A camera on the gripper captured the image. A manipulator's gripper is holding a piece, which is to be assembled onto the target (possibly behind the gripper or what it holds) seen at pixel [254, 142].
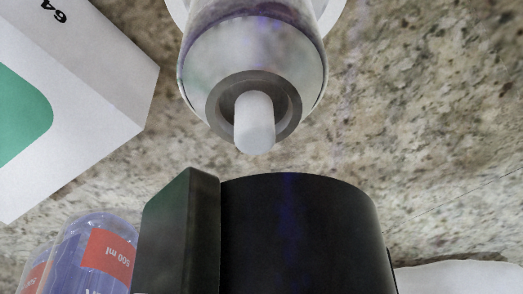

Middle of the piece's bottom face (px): [274, 228]
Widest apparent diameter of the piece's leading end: 205 px
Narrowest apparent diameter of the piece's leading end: 94 px
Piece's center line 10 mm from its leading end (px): [277, 266]
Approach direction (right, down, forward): [-0.03, -0.67, 0.74]
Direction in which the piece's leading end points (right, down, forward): [-0.05, -0.79, 0.61]
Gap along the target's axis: 24 mm
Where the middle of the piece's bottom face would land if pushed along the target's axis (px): [270, 162]
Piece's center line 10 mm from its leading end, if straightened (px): [277, 262]
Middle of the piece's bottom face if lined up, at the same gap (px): [256, 207]
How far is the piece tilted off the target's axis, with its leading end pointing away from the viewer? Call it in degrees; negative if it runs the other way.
-10
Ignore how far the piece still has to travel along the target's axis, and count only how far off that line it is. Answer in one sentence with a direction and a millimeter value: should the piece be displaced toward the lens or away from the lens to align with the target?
It should be displaced 8 mm toward the lens.
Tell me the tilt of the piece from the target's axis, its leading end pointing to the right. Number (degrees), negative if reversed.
-1
